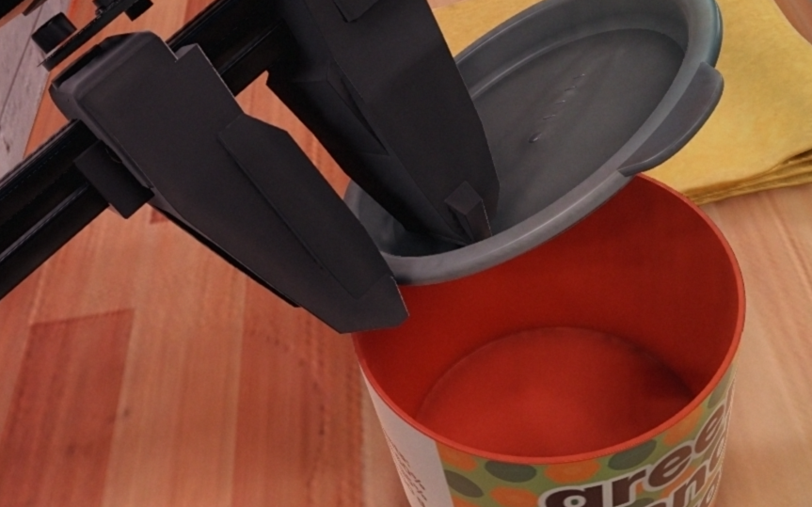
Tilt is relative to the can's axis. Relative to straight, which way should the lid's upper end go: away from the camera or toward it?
Its upper end should go toward the camera.
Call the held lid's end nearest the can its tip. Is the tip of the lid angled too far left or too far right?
Too far right
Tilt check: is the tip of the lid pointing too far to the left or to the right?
right
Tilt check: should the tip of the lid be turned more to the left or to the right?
left
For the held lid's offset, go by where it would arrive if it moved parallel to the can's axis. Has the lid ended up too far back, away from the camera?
Yes
